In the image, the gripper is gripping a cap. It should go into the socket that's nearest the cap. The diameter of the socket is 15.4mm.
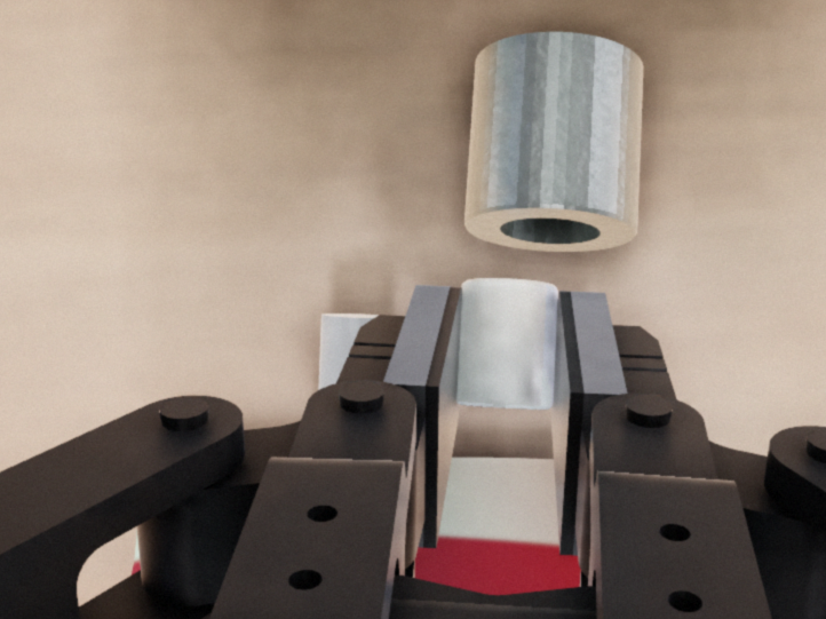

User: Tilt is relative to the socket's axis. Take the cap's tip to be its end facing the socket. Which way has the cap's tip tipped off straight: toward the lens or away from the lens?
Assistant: Toward the lens, by 6°.
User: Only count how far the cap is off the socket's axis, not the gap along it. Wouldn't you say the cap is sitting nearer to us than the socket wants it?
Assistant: Yes
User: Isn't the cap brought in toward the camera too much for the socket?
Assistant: Yes
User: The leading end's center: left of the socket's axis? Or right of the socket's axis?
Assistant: left
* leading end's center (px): x=509, y=282
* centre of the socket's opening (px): x=550, y=231
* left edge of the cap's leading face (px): x=461, y=280
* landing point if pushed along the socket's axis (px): x=513, y=224
